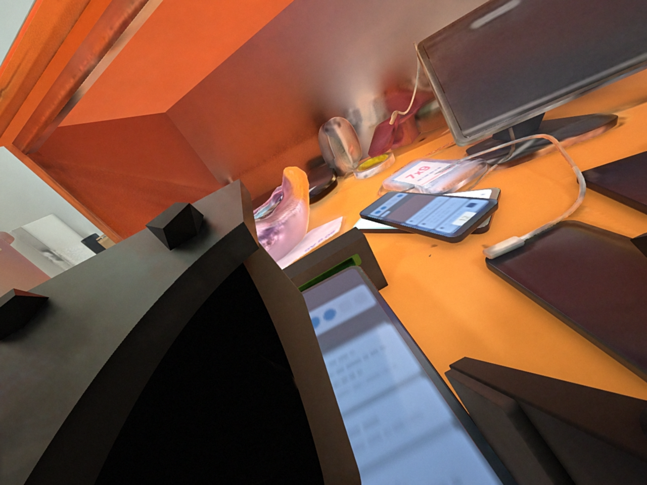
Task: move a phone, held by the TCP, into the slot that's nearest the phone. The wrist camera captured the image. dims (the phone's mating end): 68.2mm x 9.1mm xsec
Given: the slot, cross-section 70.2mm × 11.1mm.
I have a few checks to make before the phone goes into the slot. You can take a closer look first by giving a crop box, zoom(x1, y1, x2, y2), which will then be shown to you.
zoom(60, 105, 440, 485)
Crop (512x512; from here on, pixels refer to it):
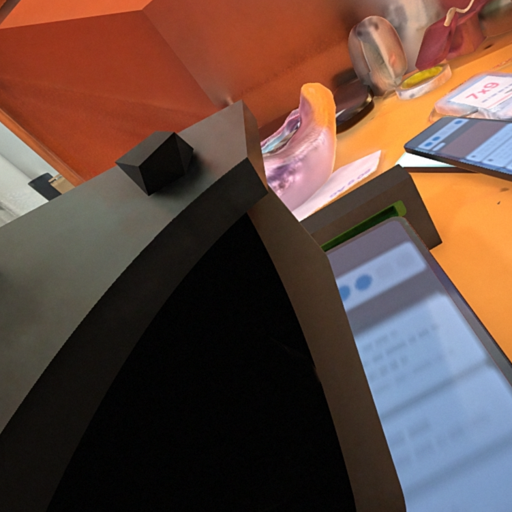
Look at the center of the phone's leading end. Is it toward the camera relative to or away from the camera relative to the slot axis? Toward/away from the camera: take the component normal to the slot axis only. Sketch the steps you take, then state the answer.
Leading end at (350, 244), slot at (352, 236)
Gap along the axis ≈ 28.6 mm
Pushed straight in, it lands at (341, 219)
Its miss has a component of 19.7 px toward the camera
Scale that way ≈ 1.25 px/mm
Offset = 19.7 / 1.25 = 15.8 mm
Final answer: Toward
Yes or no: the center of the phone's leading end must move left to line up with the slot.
No
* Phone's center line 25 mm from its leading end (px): (360, 273)
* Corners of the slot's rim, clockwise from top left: (303, 257), (393, 204), (400, 216), (312, 267)
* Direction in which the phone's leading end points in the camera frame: [-0.21, -0.40, 0.89]
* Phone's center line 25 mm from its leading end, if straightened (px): (361, 273)
